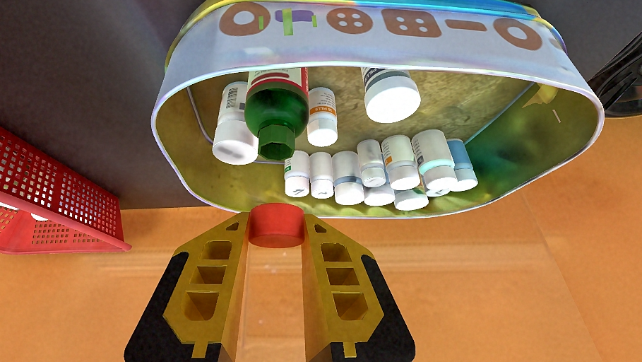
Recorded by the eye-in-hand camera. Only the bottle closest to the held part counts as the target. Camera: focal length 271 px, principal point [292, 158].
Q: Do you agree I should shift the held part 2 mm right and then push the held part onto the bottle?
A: No. That move goes the wrong way. Move the held part 2 mm left. Then guide it straight on.

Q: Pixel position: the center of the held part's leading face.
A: [277, 212]

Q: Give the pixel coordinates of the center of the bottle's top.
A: [276, 151]

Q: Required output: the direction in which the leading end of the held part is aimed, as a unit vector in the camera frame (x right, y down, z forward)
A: [0.00, -0.85, 0.52]

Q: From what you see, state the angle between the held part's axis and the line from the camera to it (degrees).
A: 70

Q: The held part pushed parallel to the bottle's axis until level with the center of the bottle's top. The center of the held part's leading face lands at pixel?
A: [279, 151]

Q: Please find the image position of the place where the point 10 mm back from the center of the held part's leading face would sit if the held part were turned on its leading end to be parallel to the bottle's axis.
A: [276, 232]
